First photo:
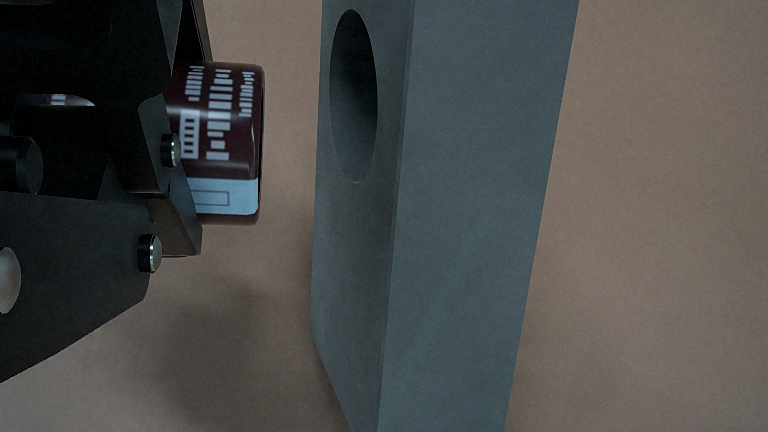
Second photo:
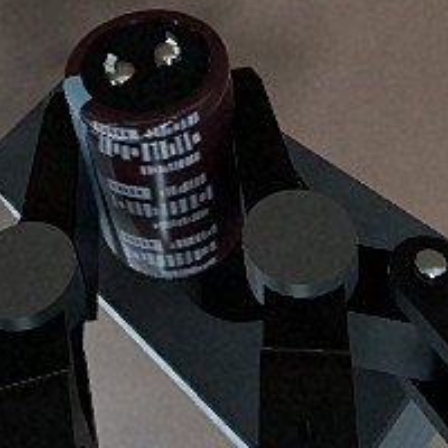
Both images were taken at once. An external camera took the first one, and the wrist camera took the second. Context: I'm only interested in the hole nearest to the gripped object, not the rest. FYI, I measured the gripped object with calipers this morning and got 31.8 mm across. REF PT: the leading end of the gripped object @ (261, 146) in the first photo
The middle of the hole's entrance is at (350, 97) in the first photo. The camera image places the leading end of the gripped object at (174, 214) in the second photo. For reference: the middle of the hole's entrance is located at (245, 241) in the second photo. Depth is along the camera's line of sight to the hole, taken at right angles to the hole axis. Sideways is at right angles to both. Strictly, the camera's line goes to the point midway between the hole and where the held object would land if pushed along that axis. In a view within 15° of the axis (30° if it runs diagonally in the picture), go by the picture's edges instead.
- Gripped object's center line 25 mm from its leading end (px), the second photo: (159, 137)

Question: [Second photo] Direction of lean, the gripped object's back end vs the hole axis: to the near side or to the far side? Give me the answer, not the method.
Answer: Far side

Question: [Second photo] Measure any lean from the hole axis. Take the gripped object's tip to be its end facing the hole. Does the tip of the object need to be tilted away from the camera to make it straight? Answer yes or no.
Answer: yes
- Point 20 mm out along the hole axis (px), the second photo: (224, 199)
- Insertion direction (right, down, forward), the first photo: [0.95, -0.07, 0.31]
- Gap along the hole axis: 21 mm
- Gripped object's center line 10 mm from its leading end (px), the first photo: (209, 143)

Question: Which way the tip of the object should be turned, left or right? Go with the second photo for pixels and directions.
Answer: It should be turned to the right.

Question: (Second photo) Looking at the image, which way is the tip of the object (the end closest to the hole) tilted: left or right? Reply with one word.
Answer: left
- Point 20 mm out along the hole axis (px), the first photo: (256, 100)
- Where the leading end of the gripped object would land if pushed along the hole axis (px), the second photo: (199, 256)
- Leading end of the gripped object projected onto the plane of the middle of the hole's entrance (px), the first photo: (362, 142)
